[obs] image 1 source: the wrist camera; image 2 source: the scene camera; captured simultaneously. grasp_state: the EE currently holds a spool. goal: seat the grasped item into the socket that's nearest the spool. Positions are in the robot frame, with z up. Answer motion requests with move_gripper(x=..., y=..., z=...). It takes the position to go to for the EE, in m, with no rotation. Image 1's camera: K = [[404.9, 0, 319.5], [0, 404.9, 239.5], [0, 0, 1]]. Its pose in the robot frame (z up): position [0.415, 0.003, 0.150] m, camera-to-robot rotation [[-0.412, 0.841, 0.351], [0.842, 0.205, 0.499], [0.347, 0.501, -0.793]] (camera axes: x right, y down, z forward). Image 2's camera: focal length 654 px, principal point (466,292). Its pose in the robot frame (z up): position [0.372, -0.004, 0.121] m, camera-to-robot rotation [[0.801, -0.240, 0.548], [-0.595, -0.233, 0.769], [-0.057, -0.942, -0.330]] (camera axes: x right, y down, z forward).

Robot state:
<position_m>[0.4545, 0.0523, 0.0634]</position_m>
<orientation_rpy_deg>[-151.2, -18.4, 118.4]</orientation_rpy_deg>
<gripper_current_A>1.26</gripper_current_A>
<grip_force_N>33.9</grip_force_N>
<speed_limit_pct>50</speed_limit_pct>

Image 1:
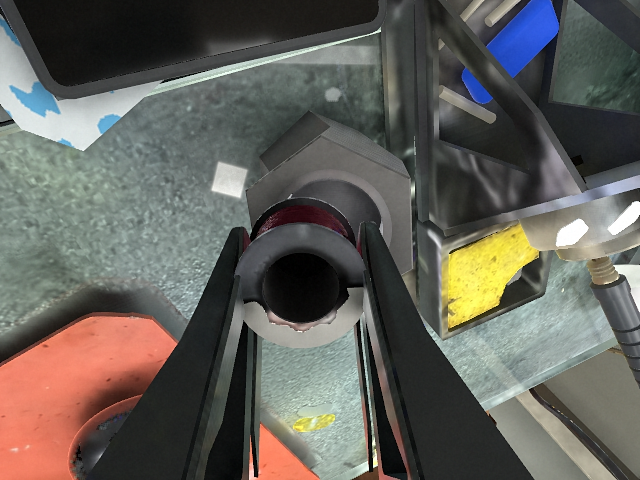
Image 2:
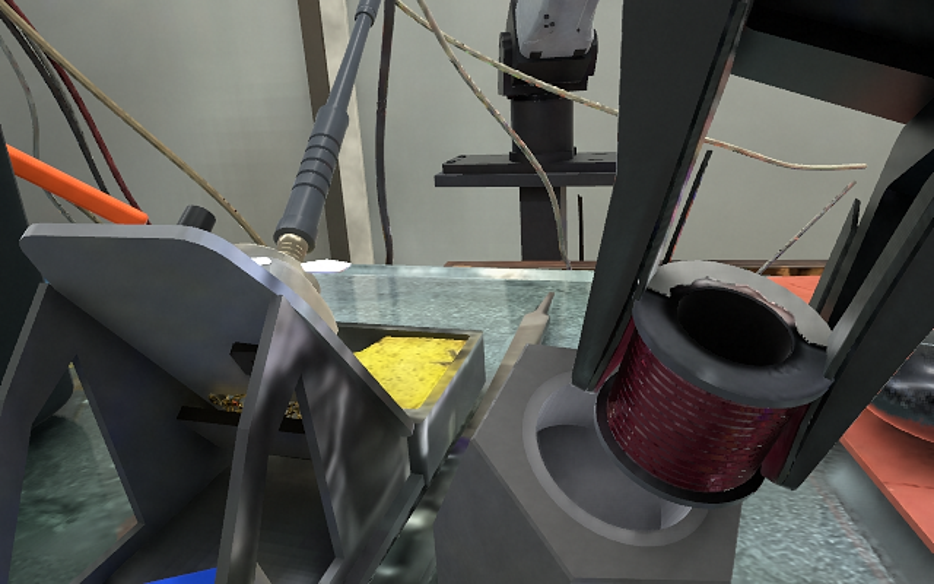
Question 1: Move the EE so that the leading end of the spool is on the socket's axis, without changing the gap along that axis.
move_gripper(x=0.4492, y=0.0568, z=0.0659)
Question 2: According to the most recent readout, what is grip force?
33.9 N
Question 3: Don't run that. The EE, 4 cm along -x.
move_gripper(x=0.4145, y=0.0523, z=0.0634)
